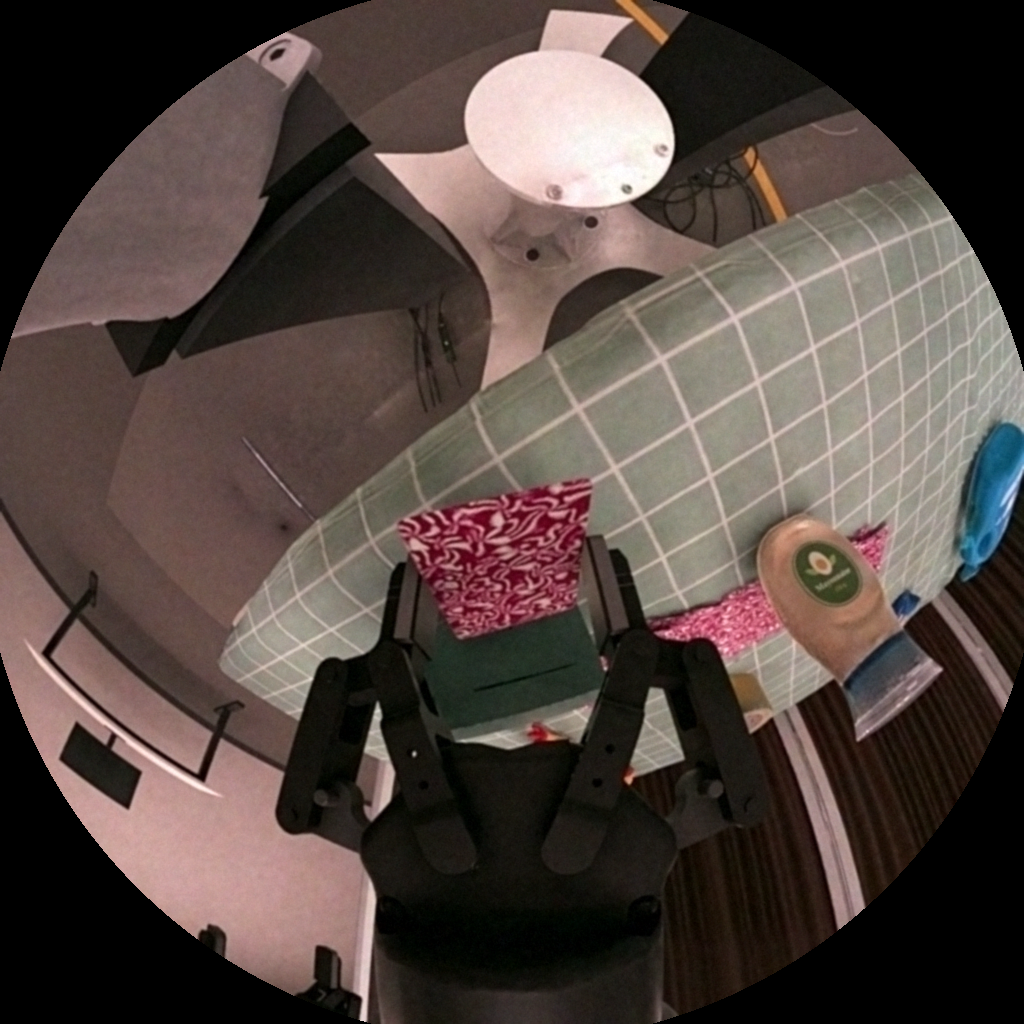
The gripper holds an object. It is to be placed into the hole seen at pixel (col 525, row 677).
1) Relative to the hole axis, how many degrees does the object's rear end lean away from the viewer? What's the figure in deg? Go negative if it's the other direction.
-1
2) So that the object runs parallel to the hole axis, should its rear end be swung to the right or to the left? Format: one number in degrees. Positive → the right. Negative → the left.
1
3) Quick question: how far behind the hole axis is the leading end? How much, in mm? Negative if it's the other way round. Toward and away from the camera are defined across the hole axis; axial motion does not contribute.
16
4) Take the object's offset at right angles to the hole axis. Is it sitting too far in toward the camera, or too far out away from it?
Too far out away from it
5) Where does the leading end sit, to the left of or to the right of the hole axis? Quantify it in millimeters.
left, 1 mm
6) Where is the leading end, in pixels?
[517, 624]
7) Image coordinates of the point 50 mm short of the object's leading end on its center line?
[506, 568]
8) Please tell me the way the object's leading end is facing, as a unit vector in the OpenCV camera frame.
[0.08, 0.64, 0.76]
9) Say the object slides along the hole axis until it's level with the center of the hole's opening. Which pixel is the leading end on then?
[520, 649]
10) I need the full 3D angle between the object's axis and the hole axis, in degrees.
2°
